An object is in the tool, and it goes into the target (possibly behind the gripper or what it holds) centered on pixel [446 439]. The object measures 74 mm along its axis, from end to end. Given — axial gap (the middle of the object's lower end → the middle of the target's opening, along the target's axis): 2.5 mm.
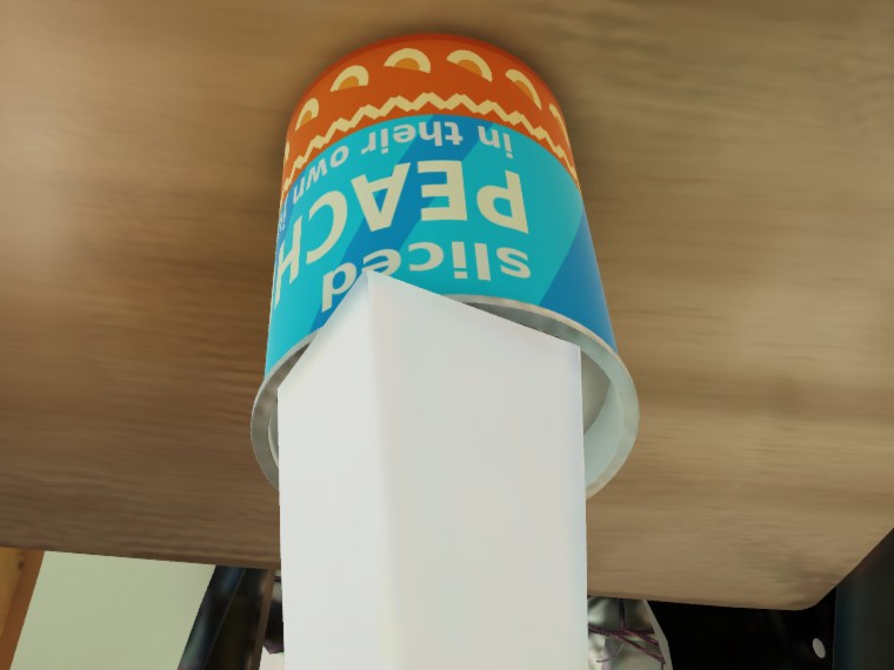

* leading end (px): (422, 365)
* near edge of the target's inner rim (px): (440, 316)
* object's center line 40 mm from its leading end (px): (432, 609)
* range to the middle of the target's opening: 17.9 cm
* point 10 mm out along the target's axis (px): (449, 486)
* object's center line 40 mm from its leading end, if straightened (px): (433, 597)
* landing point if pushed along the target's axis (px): (422, 353)
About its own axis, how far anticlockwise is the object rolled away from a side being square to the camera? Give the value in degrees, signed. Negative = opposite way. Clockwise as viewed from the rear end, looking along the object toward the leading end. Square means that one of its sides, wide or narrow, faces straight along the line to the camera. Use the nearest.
-32
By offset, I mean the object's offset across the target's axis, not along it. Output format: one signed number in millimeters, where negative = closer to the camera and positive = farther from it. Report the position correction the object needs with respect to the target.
22.3
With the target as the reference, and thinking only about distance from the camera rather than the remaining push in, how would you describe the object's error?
Closer to the camera than the target
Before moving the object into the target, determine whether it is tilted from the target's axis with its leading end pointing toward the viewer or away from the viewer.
toward
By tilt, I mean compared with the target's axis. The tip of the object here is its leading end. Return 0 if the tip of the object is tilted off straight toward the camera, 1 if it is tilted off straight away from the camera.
0
